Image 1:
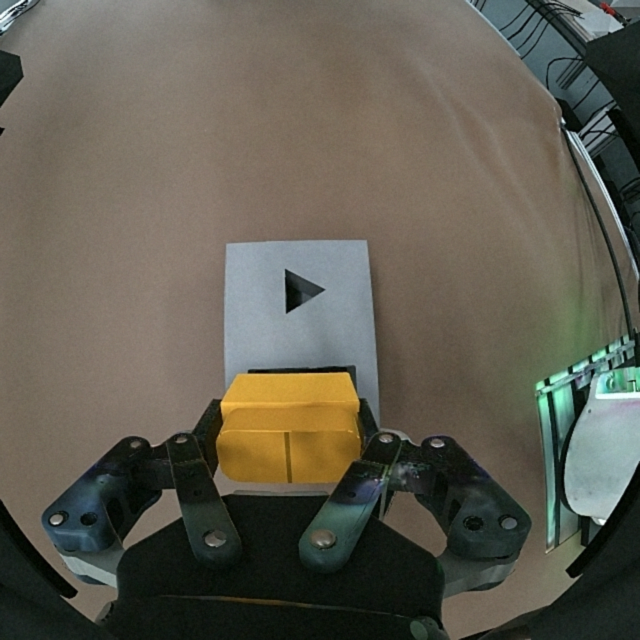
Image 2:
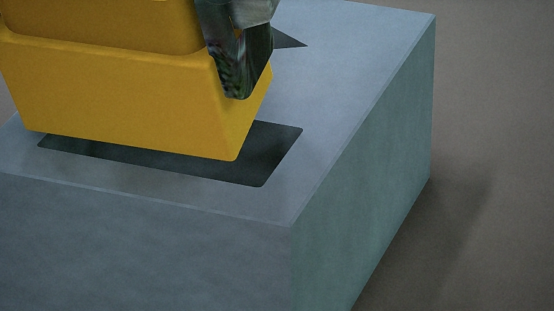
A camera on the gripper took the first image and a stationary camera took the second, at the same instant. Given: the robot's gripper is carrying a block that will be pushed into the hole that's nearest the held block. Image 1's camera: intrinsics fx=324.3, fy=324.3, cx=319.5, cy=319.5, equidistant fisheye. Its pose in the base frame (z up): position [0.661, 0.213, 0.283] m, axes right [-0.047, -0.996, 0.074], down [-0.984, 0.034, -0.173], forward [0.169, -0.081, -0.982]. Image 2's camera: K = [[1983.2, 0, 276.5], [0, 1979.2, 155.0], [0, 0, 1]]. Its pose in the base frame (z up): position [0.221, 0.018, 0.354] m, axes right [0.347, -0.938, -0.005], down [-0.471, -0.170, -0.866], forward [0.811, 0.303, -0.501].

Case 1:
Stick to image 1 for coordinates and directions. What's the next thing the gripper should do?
Tilt the block's tail end 22° up in the image, pivoting on its leading end. Shift the block 5.5 mm right and 1.5 mm up in the image. Then guide it straight in.
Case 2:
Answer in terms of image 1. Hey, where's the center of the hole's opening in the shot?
(303, 395)
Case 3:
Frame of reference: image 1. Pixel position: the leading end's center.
(293, 399)
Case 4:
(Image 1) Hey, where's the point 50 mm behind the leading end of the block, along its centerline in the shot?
(289, 449)
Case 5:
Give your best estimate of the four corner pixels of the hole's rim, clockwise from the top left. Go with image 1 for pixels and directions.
(247, 369), (355, 364), (358, 420), (249, 425)
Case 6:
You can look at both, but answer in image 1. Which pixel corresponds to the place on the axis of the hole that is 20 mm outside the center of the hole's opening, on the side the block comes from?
(303, 398)
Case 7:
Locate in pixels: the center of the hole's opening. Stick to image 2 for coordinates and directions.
(170, 137)
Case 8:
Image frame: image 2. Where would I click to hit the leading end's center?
(148, 102)
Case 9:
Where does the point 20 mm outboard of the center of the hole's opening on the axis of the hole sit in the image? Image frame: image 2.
(168, 72)
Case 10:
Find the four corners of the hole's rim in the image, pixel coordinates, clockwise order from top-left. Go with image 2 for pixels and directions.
(88, 90), (304, 128), (260, 188), (35, 146)
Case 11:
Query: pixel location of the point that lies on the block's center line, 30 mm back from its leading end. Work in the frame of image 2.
(122, 25)
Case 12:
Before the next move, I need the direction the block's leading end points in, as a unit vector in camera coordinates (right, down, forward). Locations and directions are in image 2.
[0.18, 0.64, 0.75]
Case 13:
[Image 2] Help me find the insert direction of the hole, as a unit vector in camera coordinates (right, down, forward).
[0.01, 0.87, 0.50]
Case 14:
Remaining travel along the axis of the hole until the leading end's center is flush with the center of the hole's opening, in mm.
10.4 mm
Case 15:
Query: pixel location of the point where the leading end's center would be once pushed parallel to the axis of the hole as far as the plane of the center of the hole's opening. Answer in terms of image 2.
(150, 135)
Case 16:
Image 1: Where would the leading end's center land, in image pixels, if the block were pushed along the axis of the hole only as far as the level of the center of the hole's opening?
(293, 398)
